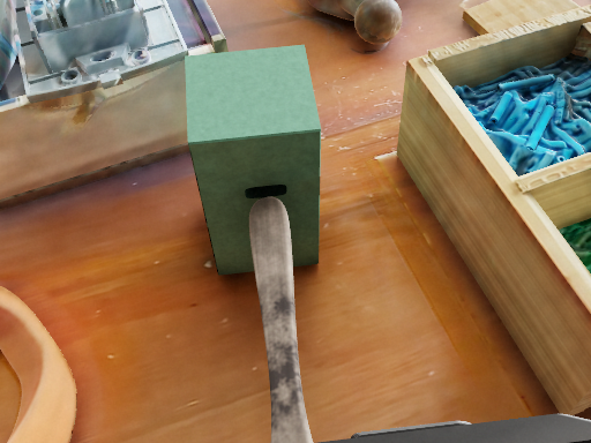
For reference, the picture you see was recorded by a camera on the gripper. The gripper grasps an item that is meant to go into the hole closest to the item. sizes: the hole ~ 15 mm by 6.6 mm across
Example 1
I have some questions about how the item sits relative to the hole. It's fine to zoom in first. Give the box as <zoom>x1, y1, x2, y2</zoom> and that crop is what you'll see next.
<zoom>190, 150, 390, 350</zoom>
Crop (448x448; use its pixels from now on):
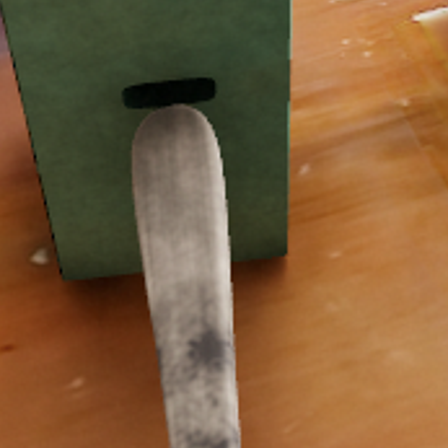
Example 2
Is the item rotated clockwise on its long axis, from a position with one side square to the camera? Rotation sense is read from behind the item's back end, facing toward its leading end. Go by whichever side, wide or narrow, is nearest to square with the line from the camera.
no
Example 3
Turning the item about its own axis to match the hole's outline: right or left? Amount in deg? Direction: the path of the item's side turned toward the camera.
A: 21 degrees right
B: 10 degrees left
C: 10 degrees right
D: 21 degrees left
C
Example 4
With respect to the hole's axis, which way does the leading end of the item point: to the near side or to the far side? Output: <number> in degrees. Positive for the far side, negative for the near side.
7
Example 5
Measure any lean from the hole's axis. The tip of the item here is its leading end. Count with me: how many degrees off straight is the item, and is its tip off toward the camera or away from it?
7 degrees, away from the camera.
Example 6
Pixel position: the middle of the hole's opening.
[169, 93]
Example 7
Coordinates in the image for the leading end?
[170, 113]
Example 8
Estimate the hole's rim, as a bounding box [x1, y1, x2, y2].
[122, 77, 216, 108]
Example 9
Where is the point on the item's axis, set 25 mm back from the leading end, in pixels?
[183, 234]
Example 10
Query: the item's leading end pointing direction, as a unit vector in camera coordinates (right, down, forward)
[-0.10, -0.73, 0.68]
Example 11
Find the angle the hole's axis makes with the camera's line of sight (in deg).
52 degrees
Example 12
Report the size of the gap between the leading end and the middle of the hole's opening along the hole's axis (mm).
4 mm
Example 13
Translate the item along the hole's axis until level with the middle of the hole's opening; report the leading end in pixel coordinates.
[168, 93]
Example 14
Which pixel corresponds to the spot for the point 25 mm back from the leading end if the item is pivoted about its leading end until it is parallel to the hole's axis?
[187, 246]
